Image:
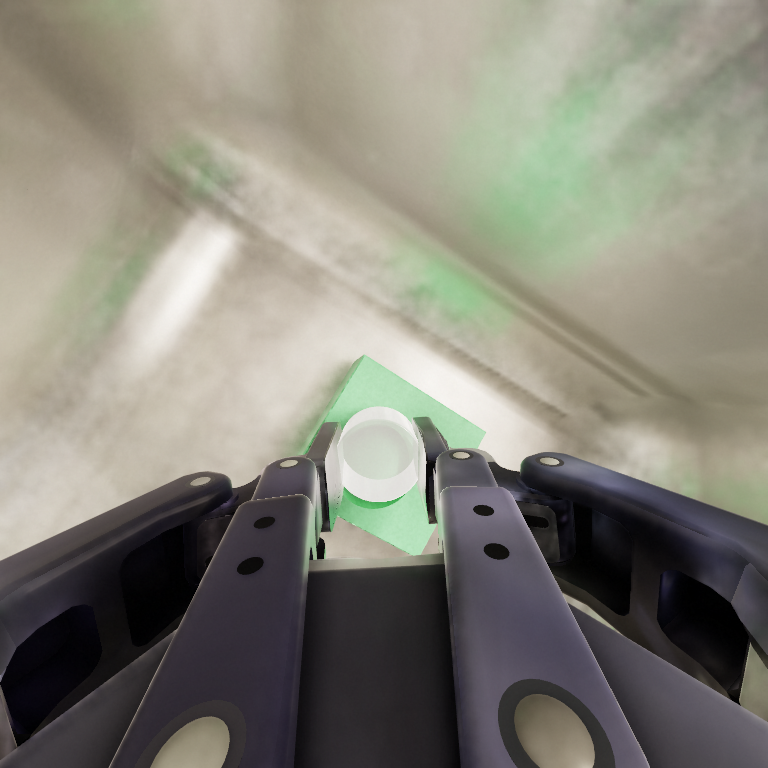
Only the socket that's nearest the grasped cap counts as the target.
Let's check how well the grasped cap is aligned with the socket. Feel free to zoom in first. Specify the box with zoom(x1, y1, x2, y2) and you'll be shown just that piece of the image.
zoom(240, 260, 500, 520)
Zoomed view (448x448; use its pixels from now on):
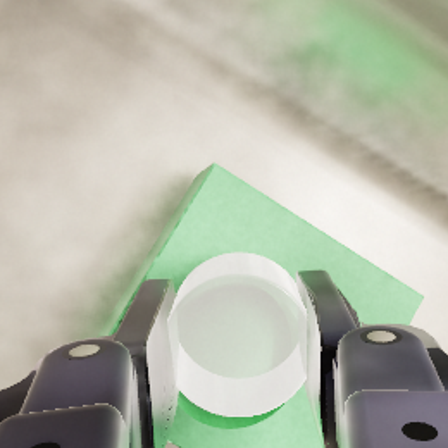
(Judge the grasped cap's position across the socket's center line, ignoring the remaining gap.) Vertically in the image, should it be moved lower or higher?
Lower
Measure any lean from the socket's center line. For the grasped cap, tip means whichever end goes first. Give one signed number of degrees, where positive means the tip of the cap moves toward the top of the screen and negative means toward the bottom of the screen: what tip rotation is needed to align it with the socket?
-11
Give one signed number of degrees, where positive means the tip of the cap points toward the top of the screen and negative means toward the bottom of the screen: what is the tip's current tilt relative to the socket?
11
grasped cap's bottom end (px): (239, 316)
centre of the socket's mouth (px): (235, 355)
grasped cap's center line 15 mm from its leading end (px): (239, 342)
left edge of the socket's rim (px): (162, 359)
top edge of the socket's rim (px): (235, 283)
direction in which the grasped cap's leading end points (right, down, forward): [-0.01, -0.16, 0.99]
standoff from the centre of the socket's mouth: 5 mm
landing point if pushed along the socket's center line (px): (235, 313)
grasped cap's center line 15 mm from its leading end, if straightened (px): (254, 328)
